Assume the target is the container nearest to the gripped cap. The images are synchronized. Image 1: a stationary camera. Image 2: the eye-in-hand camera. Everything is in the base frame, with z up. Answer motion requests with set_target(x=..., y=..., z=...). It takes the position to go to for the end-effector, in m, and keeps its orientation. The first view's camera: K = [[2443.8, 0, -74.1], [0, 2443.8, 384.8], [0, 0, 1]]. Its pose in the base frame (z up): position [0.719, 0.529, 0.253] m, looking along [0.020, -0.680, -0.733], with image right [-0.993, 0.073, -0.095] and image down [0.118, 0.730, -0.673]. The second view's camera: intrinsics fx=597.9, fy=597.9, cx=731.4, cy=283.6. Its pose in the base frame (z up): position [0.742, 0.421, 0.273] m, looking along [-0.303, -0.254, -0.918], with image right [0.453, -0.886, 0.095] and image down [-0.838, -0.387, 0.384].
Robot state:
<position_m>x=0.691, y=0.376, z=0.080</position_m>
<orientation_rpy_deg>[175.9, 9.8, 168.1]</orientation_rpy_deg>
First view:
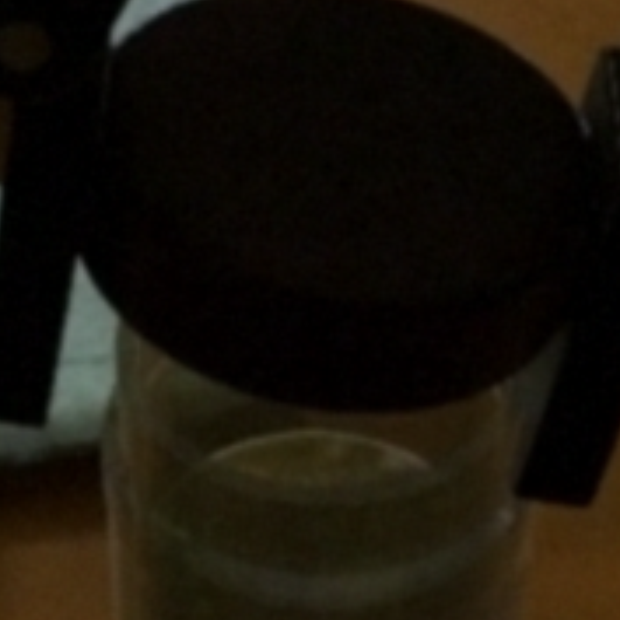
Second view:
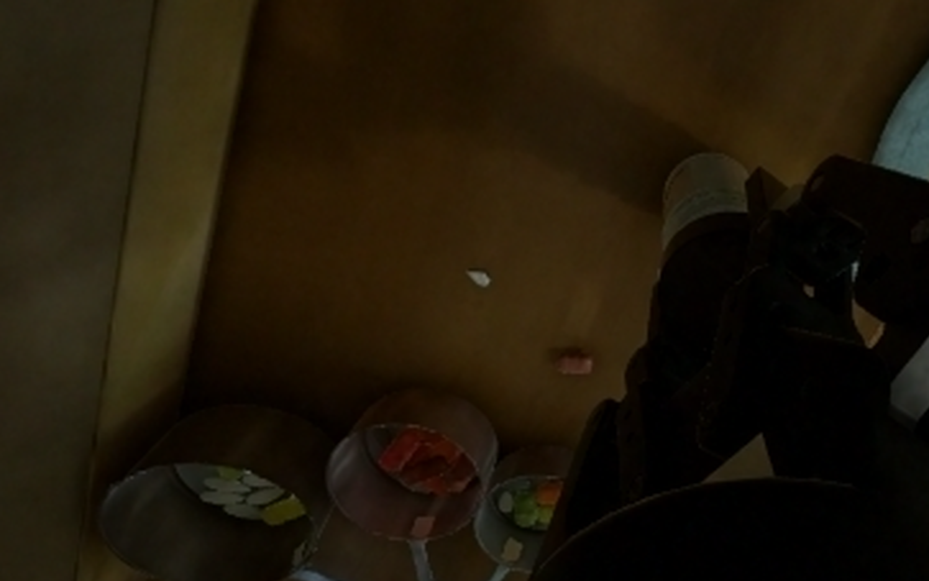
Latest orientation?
[175.9, 9.8, 168.1]
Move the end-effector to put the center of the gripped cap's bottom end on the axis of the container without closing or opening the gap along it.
set_target(x=0.690, y=0.376, z=0.080)
